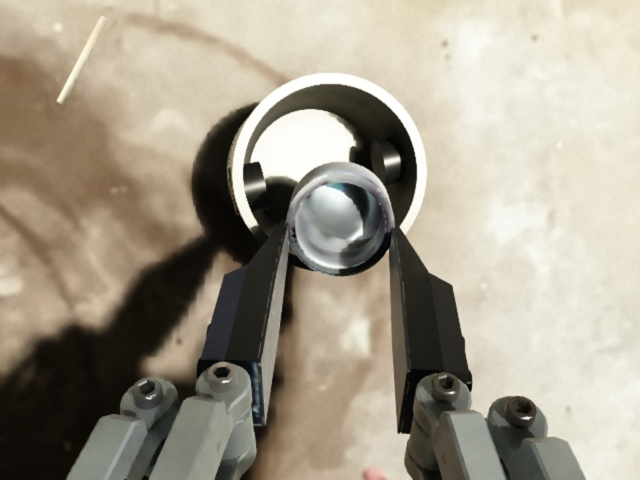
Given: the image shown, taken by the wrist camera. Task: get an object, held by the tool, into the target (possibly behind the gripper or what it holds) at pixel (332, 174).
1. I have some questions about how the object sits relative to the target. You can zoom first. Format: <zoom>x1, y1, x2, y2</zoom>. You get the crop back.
<zoom>150, 40, 540, 430</zoom>
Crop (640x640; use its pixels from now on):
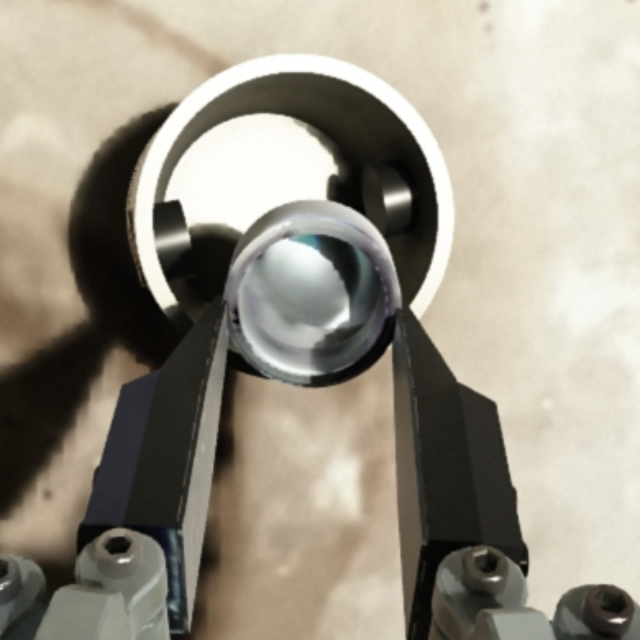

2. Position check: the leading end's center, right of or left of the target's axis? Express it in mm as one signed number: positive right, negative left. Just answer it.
0

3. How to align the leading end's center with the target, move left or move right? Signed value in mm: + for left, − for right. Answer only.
0

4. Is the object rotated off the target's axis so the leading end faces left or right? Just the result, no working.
Right

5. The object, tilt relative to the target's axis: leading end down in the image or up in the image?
Up

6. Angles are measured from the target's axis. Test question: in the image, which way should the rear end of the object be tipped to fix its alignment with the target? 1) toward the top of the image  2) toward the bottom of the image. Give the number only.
1

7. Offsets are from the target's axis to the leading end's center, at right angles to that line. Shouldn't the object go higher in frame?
Yes

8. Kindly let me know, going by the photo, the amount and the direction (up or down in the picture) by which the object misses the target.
Down, 10 mm
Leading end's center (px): (311, 278)
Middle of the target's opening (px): (299, 221)
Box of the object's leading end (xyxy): [229, 197, 393, 354]
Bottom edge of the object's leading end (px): (311, 355)
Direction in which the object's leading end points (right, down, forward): [0.05, -0.35, 0.93]

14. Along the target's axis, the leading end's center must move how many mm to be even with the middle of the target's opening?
Can't tell exactly when looking along the axis: probably 0 to 12 mm. A look from the side would help.
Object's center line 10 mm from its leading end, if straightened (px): (324, 282)
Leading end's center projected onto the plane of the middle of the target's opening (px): (301, 275)
